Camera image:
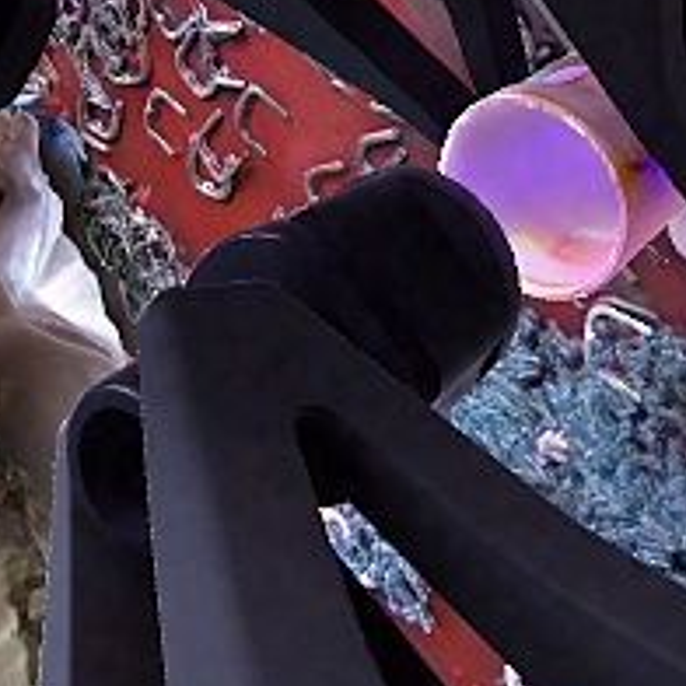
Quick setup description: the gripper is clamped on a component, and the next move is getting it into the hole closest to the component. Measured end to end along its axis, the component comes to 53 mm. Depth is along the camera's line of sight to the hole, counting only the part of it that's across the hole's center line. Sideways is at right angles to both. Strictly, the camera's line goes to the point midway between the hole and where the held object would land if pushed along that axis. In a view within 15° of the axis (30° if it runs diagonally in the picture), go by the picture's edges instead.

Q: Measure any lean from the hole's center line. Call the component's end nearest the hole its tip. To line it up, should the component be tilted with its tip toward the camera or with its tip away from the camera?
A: Tilt it 10° with its tip toward the camera.

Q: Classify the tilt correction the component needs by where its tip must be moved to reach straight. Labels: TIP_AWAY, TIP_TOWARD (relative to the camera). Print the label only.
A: TIP_TOWARD
